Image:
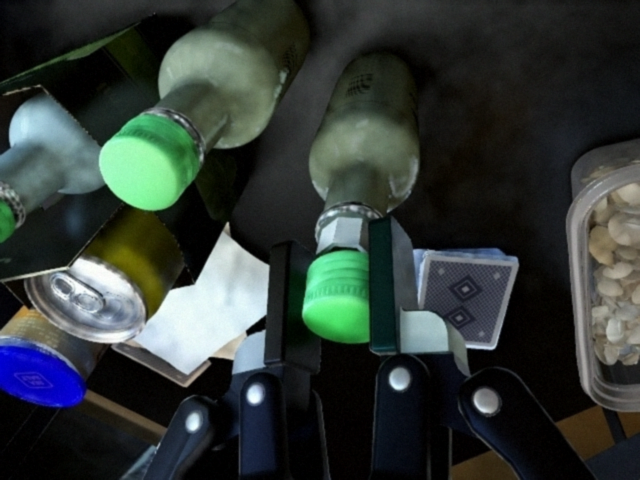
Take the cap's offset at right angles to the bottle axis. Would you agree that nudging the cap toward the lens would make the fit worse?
Yes

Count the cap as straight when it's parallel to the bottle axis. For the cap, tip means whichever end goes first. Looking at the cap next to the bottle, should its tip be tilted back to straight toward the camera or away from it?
Its tip should be tilted back away from the camera.

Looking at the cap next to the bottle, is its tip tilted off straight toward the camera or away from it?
Its tip is tilted off toward the camera.

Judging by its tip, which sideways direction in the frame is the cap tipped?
Left

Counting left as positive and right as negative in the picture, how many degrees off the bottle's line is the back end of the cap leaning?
-3°

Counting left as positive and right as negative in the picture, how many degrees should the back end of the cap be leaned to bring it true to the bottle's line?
3°

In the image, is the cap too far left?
No

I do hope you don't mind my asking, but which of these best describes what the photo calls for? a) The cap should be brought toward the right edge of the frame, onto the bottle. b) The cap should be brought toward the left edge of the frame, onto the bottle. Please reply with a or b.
b
